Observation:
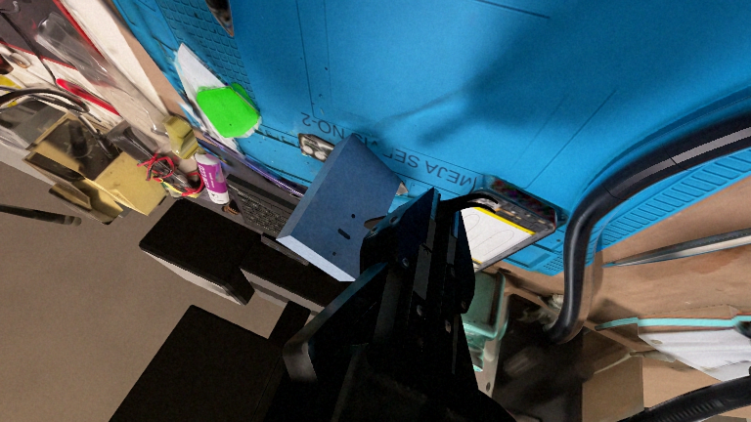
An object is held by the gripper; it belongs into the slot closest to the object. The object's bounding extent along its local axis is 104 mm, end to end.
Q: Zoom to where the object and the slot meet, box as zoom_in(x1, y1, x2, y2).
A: zoom_in(320, 170, 420, 270)
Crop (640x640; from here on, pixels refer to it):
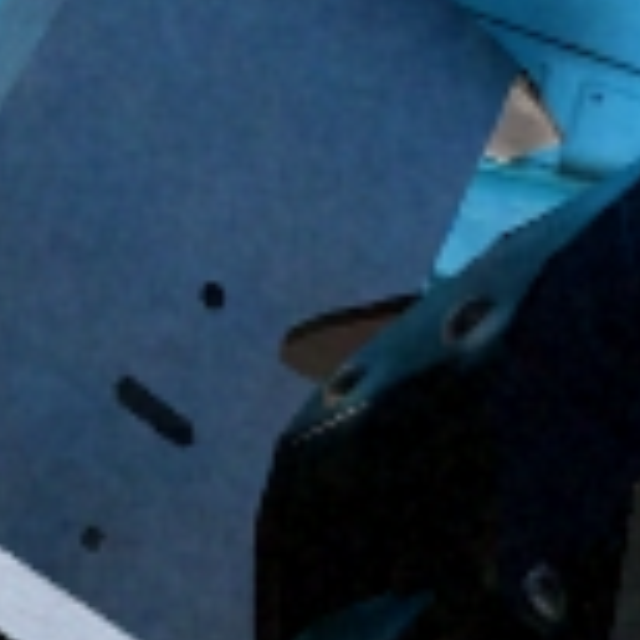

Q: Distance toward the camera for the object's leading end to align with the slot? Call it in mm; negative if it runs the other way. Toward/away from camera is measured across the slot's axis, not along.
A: 3

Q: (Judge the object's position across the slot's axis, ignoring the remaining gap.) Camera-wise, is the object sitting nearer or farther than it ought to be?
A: farther

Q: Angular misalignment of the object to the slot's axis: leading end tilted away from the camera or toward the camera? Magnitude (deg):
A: away, 4.9 degrees

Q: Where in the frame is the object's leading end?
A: (295, 361)

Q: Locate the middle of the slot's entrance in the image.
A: (154, 412)

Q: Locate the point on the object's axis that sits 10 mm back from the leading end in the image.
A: (342, 350)

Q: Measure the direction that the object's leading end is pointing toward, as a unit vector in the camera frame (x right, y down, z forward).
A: [-0.56, 0.17, 0.81]

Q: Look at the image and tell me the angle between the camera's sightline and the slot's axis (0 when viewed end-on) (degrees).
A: 33.4 degrees

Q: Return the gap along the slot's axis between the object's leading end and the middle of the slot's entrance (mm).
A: 27 mm

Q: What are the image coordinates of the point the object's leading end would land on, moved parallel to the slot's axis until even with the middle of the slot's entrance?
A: (169, 390)
